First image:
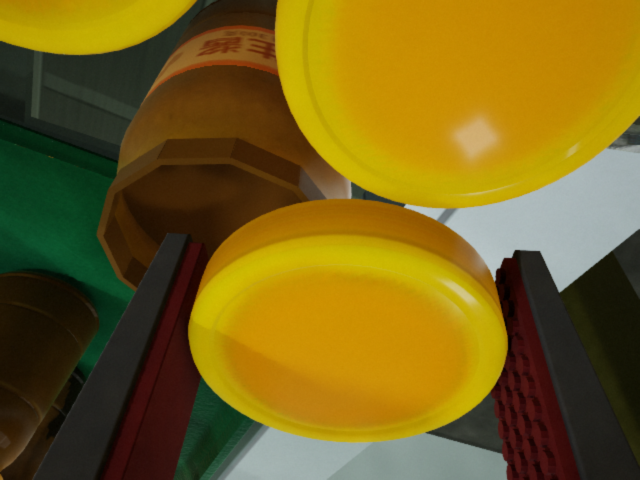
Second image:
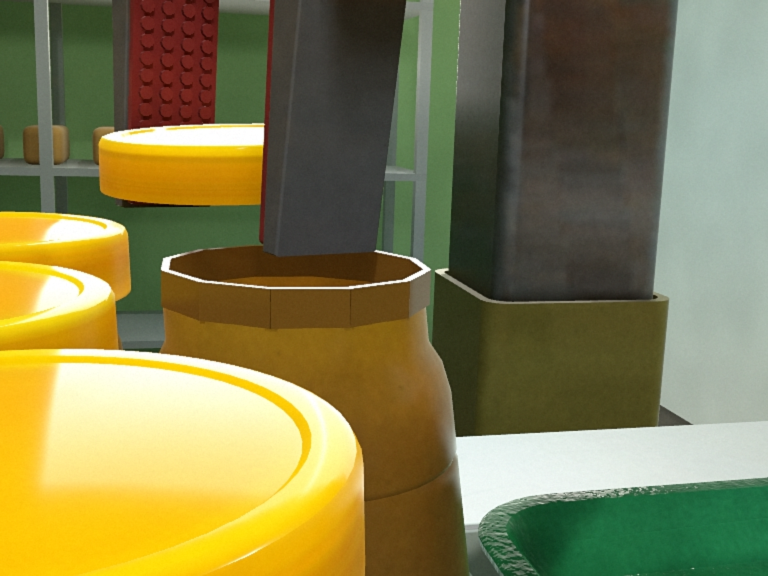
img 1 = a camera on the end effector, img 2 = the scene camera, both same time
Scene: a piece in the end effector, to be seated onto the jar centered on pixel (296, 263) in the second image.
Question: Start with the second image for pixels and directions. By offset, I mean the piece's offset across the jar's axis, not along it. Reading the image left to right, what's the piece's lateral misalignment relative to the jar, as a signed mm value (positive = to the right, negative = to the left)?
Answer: -11 mm
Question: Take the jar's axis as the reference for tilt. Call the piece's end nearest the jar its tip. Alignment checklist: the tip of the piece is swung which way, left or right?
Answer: right
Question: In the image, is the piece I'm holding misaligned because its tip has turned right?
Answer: Yes
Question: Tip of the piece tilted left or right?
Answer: Right
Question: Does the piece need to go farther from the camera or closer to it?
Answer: Closer to the camera, by 25 mm.
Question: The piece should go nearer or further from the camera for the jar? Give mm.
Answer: Nearer, 25 mm.
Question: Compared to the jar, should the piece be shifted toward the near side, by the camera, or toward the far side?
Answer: Toward the near side, 25 mm.
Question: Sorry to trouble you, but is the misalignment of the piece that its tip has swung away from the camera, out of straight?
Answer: Yes
